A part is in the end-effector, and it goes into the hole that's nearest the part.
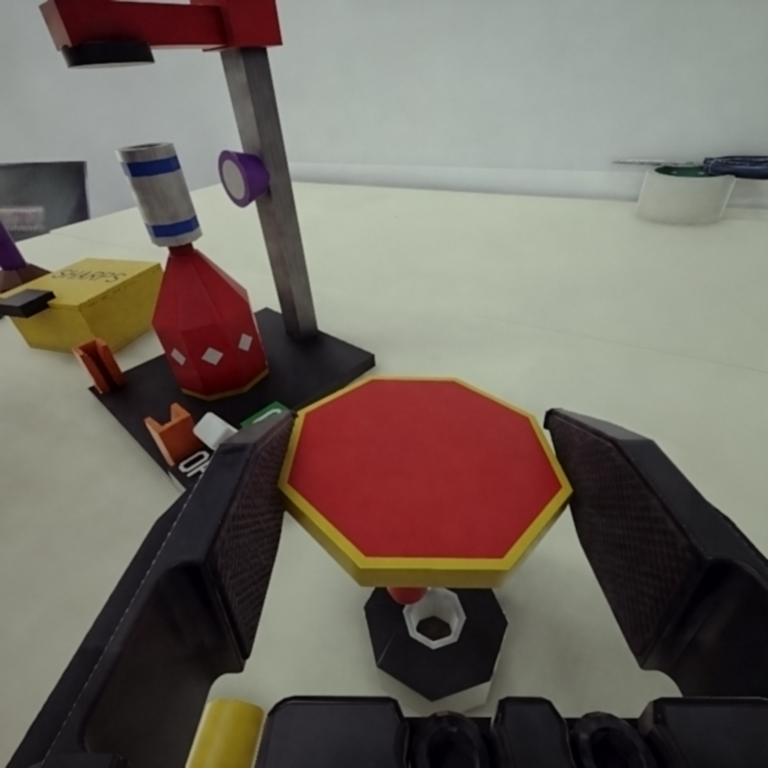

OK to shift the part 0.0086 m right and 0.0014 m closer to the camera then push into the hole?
No. Swing the part's rear end 5° left and 4° closer to the camera, pivoting on its lower end. Then make that move, and slide it straight in.
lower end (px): (406, 588)
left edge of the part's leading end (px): (387, 586)
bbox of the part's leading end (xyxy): [387, 570, 425, 607]
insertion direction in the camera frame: [0.06, 0.80, 0.60]
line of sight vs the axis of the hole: 24°
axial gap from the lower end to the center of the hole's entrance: 0.0140 m
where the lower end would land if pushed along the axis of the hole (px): (408, 608)
